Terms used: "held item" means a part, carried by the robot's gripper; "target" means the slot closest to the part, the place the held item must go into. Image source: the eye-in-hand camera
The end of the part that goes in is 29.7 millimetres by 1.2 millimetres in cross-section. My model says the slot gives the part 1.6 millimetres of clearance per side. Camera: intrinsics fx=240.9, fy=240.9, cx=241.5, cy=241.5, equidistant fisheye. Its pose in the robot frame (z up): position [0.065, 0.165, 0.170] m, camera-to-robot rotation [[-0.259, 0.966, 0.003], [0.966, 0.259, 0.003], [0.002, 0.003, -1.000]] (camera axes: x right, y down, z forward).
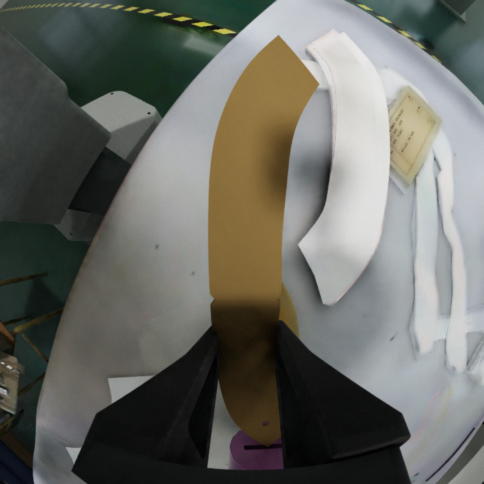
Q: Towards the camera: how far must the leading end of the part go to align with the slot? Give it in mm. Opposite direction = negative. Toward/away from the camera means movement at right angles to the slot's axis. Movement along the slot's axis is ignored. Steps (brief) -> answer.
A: Leading end at (267, 446), slot at (267, 446)
Gap along the axis ≈ 3.5 mm
Pushed straight in, it lands at (266, 449)
Its miss has a component of 2.8 px towards the camera
Scale that way ≈ 0.97 px/mm
Offset = 2.8 / 0.97 = 2.9 mm
Answer: -2.9
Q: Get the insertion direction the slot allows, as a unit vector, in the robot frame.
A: [0.98, 0.18, 0.00]
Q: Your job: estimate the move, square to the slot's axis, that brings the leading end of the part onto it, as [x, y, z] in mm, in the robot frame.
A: [-0.1, 0.8, -2.7]
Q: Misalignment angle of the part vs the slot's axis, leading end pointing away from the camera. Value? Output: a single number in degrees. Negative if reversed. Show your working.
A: Leading end at (267, 446)
50 mm back along its center line: (273, 402)
If it were straight, that would be at (278, 392)
The difference has a component of 9.4 px towards the camera
At about 0.98 px/mm, that's 9.4 / 0.98 = 9.6 mm
Its rear end leans asin(9.6 / 50) = 11° that way, so its leading end points away from the camera
Answer: 11
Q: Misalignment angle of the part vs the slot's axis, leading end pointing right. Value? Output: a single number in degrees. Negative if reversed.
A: 2
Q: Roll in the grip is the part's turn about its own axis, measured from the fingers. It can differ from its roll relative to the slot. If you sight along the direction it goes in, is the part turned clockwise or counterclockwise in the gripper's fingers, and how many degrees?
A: Counterclockwise, 7 degrees
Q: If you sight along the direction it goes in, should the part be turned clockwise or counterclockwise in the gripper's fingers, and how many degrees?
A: Clockwise, 7 degrees
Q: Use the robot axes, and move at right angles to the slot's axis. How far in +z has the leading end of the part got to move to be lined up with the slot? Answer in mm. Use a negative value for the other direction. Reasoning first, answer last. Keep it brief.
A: Move right ≈ 0.1 mm, along [-0.17, 0.96, 0.23]
Move away from the camera ≈ 2.9 mm, along [-0.04, 0.23, -0.97]
z: 0.1 × 0.23 + 2.9 × -0.97 = -2.8 mm
Answer: -2.8
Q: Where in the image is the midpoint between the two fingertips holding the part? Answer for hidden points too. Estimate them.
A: (247, 332)
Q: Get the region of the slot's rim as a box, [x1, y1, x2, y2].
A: [243, 442, 291, 449]
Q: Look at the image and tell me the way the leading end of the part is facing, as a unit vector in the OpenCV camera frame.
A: [0.00, 0.98, 0.18]
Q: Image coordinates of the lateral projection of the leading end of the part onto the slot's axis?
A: (268, 443)
